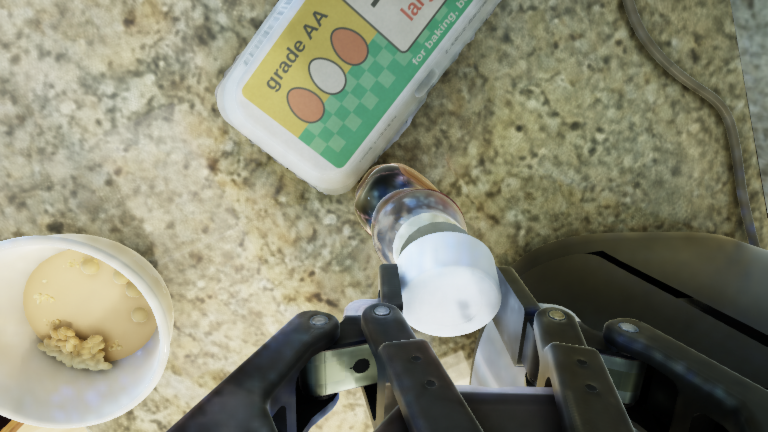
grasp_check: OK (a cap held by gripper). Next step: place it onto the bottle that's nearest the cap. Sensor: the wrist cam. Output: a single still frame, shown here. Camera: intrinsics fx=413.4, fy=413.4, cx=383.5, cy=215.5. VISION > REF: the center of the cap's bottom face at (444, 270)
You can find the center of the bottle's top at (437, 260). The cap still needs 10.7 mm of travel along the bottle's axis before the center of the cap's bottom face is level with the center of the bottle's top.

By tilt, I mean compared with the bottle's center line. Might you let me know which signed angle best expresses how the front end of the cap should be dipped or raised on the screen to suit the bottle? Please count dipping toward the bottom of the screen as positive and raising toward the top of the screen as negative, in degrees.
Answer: +20.4°

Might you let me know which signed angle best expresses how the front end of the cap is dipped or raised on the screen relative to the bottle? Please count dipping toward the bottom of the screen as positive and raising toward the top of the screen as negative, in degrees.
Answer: -20.4°

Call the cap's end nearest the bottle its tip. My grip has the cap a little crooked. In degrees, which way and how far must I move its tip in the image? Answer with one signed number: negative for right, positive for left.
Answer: 8.0°

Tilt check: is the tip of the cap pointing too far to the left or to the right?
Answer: right

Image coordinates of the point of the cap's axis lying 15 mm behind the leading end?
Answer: (448, 296)

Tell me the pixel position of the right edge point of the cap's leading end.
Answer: (493, 272)

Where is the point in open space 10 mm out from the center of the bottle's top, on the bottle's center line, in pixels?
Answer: (443, 268)

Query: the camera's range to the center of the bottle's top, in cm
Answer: 18.5 cm

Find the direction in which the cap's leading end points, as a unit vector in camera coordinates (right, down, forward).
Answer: [0.02, -0.57, 0.82]

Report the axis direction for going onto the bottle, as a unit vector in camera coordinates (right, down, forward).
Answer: [-0.12, -0.25, 0.96]

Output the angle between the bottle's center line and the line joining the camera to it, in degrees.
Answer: 25.2°

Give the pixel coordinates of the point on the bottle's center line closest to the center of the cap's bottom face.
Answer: (443, 269)

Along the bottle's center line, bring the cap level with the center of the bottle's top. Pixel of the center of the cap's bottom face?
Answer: (438, 261)
